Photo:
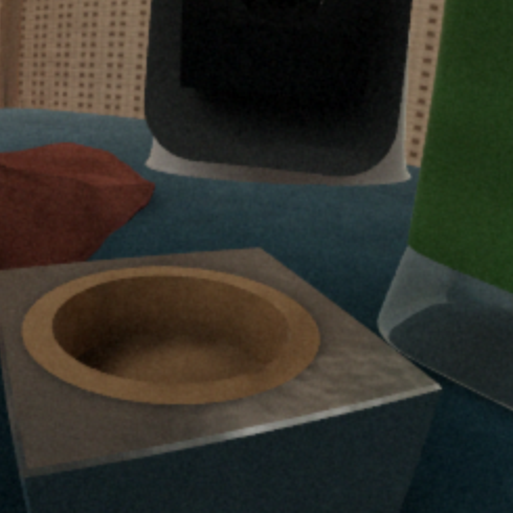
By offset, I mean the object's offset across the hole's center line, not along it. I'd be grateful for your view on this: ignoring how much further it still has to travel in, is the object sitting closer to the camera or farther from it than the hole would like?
closer
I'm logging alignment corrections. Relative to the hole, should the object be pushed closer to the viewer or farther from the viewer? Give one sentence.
It should be pushed farther from the viewer.
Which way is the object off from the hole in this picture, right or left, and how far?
Right, 12 mm
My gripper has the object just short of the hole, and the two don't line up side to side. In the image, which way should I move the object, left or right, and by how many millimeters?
Left, 12 mm
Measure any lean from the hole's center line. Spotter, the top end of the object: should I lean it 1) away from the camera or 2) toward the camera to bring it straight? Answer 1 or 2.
2
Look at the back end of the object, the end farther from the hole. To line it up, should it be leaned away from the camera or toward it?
Toward it
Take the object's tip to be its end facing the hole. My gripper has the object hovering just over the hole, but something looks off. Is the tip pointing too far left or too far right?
Too far right.
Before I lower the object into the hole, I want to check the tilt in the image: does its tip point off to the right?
Yes
